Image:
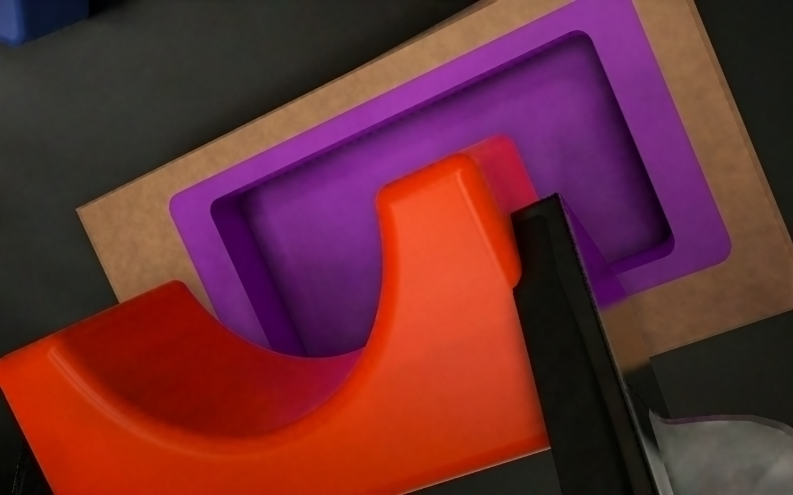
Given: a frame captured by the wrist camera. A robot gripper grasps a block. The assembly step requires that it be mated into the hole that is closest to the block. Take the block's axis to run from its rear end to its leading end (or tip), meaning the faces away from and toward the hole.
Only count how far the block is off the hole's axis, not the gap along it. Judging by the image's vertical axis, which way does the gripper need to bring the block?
Up
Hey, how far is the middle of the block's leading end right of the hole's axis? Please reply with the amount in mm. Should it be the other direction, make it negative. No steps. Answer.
-6
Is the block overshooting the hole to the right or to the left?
left
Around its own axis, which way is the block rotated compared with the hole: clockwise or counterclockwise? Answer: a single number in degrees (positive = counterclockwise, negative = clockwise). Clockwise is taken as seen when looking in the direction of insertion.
0.2
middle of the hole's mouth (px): [425, 225]
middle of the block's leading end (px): [348, 320]
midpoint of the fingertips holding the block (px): [308, 319]
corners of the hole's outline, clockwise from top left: [205, 203], [585, 24], [680, 251], [292, 394]
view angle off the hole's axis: 16.2°
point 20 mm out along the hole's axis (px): [390, 249]
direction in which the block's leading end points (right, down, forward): [0.26, -0.20, 0.95]
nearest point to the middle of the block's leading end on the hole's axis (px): [391, 249]
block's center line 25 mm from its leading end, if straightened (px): [274, 381]
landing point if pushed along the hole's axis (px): [387, 287]
